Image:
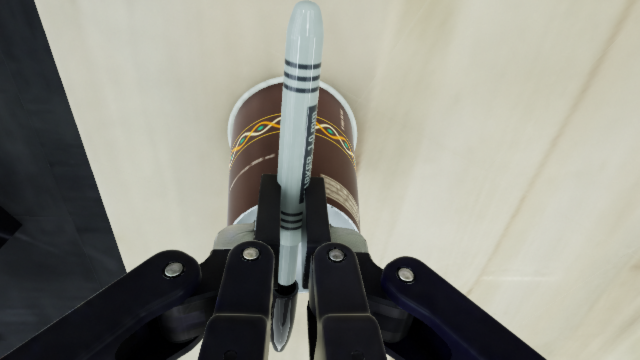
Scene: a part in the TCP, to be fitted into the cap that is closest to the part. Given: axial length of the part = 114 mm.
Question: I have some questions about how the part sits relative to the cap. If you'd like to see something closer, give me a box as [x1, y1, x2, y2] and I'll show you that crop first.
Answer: [240, 200, 340, 300]
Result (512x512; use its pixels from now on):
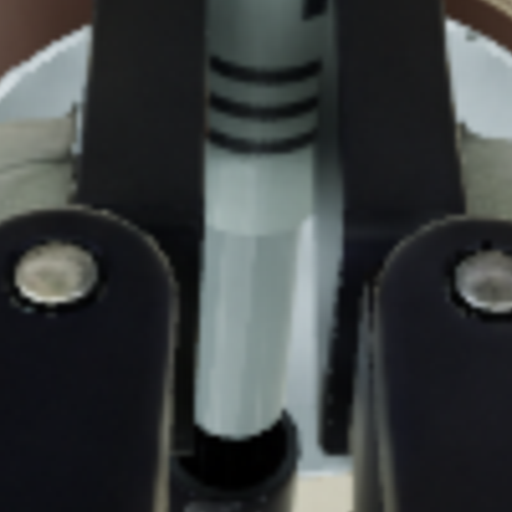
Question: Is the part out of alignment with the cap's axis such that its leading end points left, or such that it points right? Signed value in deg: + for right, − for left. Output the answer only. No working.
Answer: 1
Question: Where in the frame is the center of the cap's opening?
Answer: (230, 441)
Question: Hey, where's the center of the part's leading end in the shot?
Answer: (235, 396)
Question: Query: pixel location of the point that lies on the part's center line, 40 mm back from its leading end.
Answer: (262, 53)
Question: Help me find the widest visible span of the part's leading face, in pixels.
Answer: 101 px
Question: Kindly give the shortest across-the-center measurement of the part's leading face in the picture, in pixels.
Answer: 80 px
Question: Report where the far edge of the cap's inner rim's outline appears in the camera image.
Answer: (235, 395)
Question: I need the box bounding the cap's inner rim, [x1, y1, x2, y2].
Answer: [173, 396, 287, 490]
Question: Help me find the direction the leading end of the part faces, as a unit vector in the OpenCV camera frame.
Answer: [-0.11, 0.82, 0.56]
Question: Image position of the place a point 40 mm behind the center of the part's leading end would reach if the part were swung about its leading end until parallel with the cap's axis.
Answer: (269, 51)
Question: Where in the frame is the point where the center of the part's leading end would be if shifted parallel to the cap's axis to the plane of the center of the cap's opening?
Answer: (232, 424)
